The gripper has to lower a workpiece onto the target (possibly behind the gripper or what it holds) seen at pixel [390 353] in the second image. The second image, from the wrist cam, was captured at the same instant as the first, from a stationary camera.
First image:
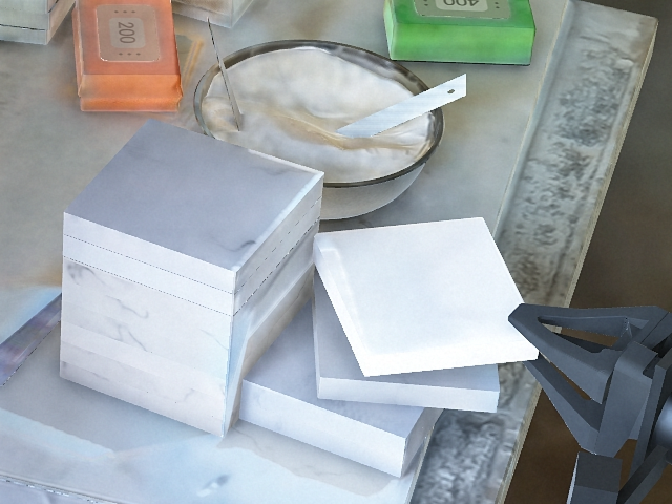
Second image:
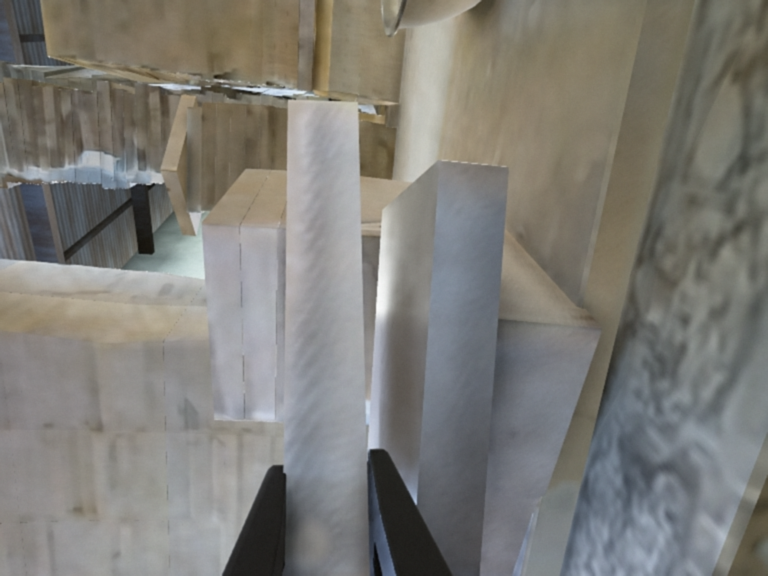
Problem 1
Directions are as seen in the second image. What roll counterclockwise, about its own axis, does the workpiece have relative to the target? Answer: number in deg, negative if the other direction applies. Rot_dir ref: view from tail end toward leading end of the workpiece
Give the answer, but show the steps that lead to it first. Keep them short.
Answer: Across its leading end, its midline runs from (345, 190) to (352, 543)
Matched to the target, that would run from (348, 176) to (349, 524)
So it's rolled about 15° counterclockwise
Answer: 15
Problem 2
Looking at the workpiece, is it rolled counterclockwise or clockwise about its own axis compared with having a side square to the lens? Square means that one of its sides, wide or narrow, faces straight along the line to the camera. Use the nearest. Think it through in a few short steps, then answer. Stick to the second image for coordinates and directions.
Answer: Across its leading end, its midline runs from (345, 190) to (352, 543)
Square to the camera, that would run from (346, 183) to (350, 537)
So it's rolled about 6° counterclockwise
Answer: Counterclockwise
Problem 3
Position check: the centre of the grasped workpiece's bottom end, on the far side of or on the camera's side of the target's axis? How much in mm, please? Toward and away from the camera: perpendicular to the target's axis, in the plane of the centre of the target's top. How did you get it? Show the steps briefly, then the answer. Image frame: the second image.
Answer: The second image: leading end at (348, 352), target at (390, 353)
The first image: leading end at (422, 305), target at (404, 325)
Let g be the gap along the axis, d the offset away from the second image's camera, and s the offset downward in the second image
s ≈ 0.3 mm
In the second image it looks 12.1 mm out along the axis: 0.99 g + 0.14 d = 12.1
In the first image it looks 8.4 mm across the axis (right is positive): -0.96 d + 0.28 s = 8.4
Solving: g = 13.4 mm, d = -8.7 mm
Answer: Camera's side, 8.7 mm
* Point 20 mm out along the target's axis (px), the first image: (407, 296)
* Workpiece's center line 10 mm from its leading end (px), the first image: (424, 292)
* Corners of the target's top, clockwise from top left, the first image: (312, 262), (488, 272), (500, 390), (314, 381)
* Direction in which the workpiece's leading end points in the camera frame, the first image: [-0.10, 0.75, 0.66]
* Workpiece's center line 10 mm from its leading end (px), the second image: (313, 353)
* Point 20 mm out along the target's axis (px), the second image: (325, 350)
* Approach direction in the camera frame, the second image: [0.99, 0.06, 0.12]
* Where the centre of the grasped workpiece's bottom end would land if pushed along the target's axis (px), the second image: (394, 354)
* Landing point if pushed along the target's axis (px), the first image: (419, 324)
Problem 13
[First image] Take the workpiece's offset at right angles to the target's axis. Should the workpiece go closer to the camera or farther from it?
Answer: Closer
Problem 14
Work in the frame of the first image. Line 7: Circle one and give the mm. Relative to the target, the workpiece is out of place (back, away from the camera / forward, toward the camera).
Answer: Back, away from the camera, 2.1 mm
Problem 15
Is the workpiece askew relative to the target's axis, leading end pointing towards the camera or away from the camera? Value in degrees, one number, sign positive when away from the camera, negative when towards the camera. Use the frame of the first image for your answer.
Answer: 4
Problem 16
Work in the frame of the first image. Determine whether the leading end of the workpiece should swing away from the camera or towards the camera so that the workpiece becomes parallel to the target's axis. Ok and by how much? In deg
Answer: Towards, 4°
